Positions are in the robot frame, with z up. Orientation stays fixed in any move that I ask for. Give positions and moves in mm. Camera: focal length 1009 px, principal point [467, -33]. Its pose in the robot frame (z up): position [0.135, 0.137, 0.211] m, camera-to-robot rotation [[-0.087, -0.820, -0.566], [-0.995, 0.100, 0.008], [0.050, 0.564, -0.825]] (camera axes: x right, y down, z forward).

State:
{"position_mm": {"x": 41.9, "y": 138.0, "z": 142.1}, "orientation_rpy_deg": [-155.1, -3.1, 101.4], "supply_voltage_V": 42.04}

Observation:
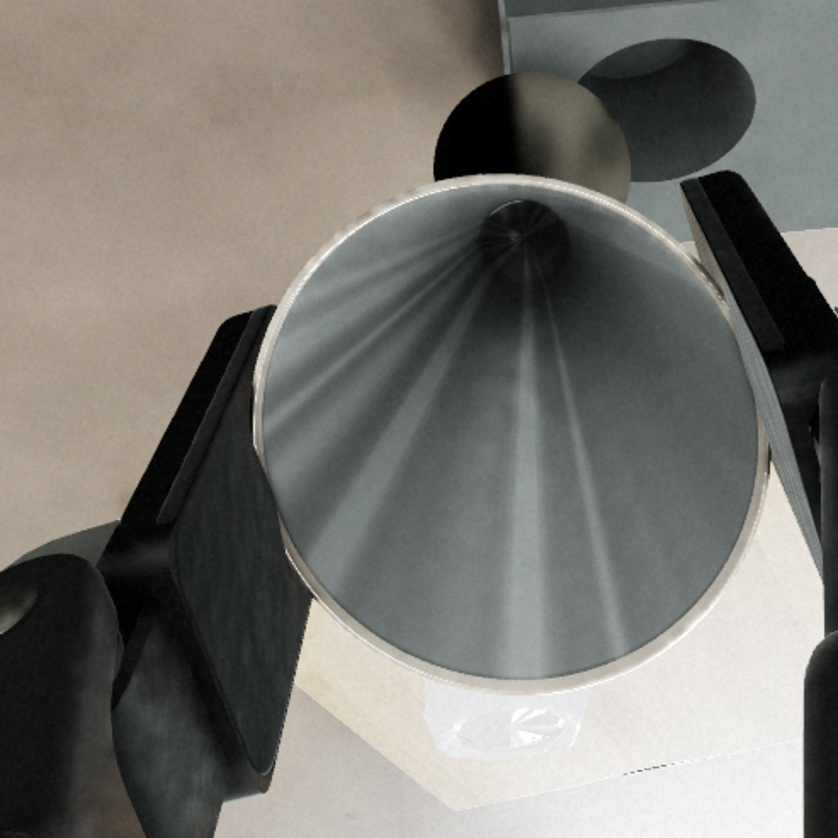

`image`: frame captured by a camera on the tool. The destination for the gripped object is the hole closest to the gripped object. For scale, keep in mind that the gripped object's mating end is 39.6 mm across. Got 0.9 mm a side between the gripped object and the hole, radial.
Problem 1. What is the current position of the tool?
{"x": 41.9, "y": 138.0, "z": 142.1}
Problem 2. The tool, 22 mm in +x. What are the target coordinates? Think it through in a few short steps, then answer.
Now at {"x": 41.9, "y": 138.0, "z": 142.1}
Move by {"x": 22.0, "y": 0.0, "z": 0.0}
x: 41.9 + 22.0 = 63.9
y: 138.0 + 0.0 = 138.0
z: 142.1 + 0.0 = 142.1
Answer: {"x": 63.9, "y": 138.0, "z": 142.1}
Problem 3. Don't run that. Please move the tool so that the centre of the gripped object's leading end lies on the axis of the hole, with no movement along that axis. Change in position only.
{"x": -2.0, "y": -28.9, "z": 0.0}
